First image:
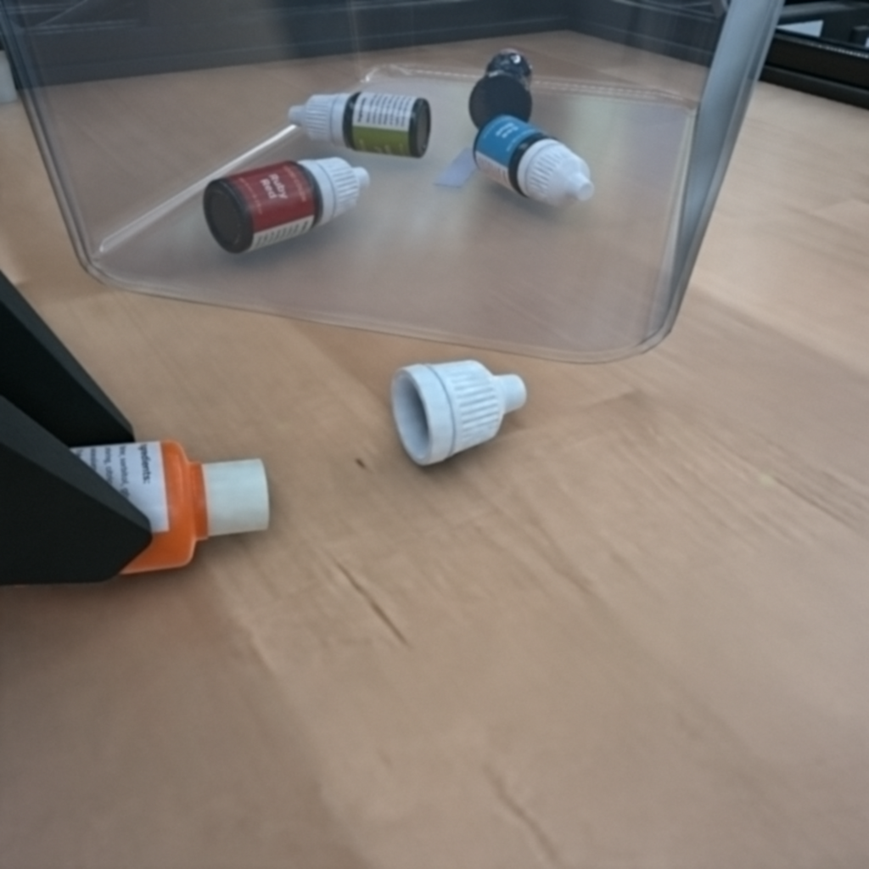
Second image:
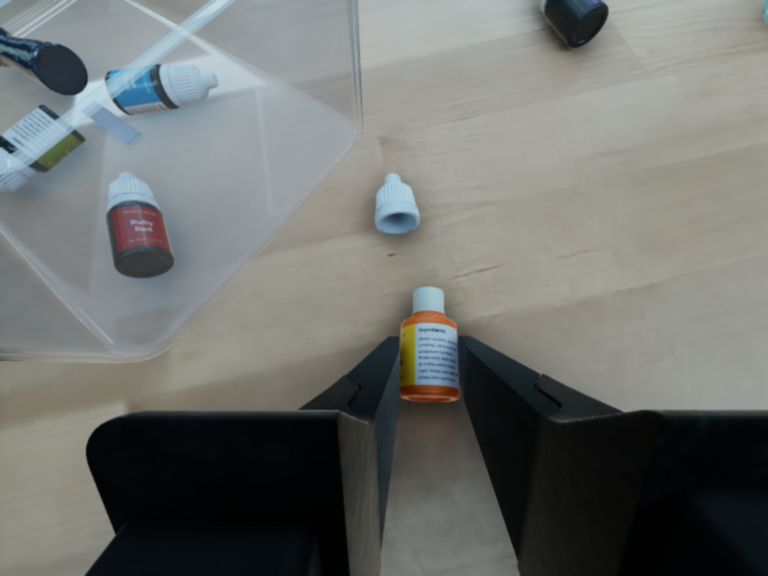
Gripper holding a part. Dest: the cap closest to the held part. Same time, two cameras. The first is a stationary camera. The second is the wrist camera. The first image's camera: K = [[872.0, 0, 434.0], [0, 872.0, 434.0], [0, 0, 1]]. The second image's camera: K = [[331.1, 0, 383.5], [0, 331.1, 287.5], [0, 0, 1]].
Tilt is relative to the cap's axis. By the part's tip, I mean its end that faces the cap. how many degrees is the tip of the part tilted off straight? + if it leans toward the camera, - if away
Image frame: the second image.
-6°
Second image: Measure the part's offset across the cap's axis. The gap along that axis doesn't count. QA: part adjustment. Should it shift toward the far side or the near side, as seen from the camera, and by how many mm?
Near side, 2.1 mm
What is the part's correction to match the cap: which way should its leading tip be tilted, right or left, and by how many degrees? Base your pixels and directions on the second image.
Left, 7 degrees
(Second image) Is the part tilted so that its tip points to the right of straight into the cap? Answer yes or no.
yes
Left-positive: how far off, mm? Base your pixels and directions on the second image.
-7.7 mm
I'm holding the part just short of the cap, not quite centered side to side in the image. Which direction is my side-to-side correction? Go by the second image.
Leftward.
